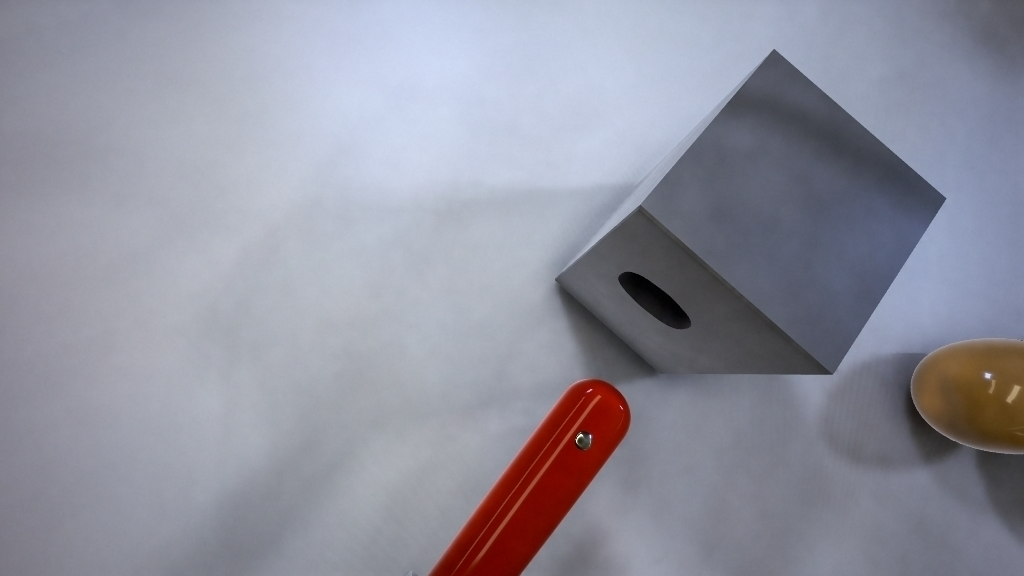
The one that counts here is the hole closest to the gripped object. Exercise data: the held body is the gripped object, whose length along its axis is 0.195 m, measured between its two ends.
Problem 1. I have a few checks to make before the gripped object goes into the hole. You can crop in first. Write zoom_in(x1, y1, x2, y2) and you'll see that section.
zoom_in(430, 86, 920, 576)
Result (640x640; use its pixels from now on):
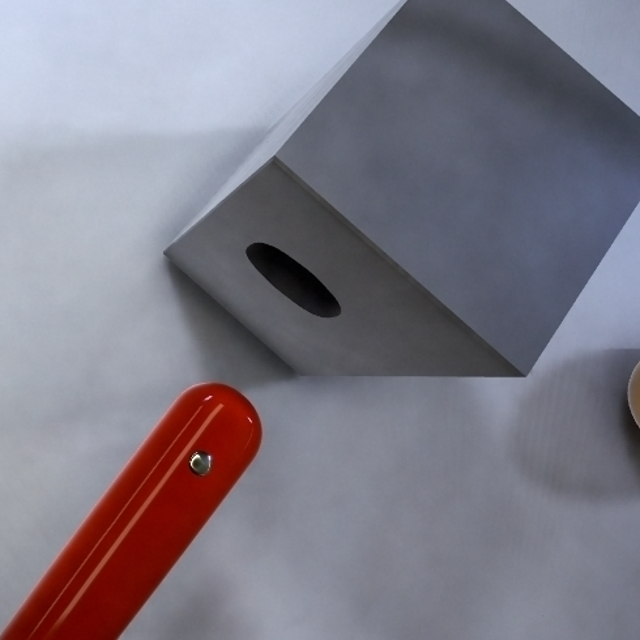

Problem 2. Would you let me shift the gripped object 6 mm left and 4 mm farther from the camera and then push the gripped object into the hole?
Yes. It's already straight, so go ahead.
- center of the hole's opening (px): (292, 280)
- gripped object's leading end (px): (240, 394)
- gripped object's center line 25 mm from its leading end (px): (165, 492)
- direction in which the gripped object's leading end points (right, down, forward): [0.64, -0.73, 0.22]
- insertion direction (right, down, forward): [0.65, -0.73, 0.22]
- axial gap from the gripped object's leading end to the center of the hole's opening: 29 mm
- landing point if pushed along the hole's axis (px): (319, 292)
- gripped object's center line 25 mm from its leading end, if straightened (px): (164, 491)
